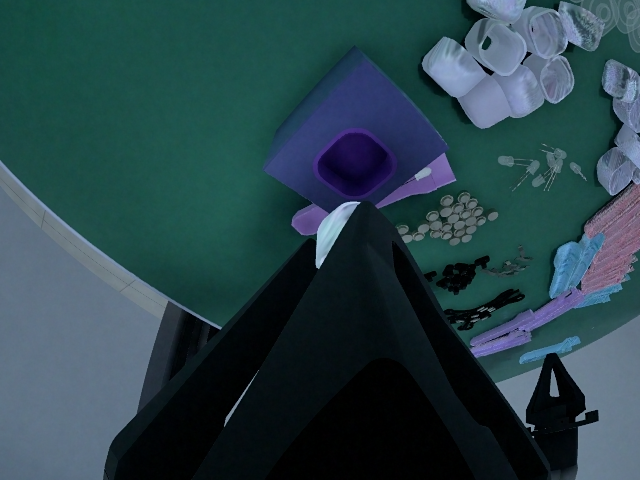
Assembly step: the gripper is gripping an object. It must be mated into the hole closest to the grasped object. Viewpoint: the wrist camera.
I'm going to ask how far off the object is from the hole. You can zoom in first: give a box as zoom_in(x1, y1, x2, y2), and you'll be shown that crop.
zoom_in(260, 90, 460, 290)
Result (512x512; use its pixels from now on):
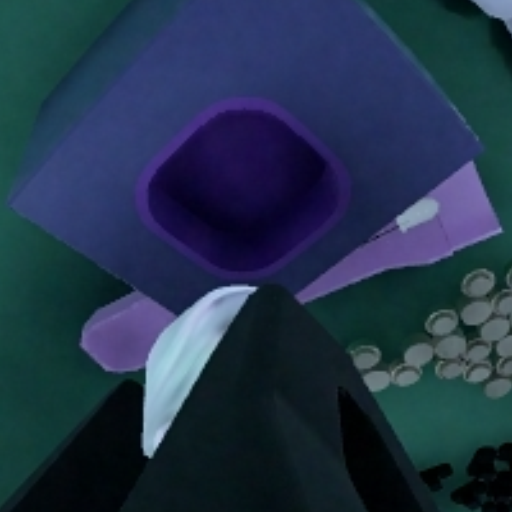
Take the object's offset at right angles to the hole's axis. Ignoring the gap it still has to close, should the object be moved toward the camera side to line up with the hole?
Yes
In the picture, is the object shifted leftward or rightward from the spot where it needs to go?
It's shifted leftward.
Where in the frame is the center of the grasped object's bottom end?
[235, 340]
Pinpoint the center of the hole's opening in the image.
[244, 196]
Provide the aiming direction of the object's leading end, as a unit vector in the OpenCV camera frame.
[0.01, -0.73, 0.68]
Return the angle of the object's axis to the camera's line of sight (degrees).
43.6 degrees
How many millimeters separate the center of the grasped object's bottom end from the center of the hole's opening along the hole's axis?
17 mm
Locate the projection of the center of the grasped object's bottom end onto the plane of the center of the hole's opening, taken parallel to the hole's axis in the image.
[227, 256]
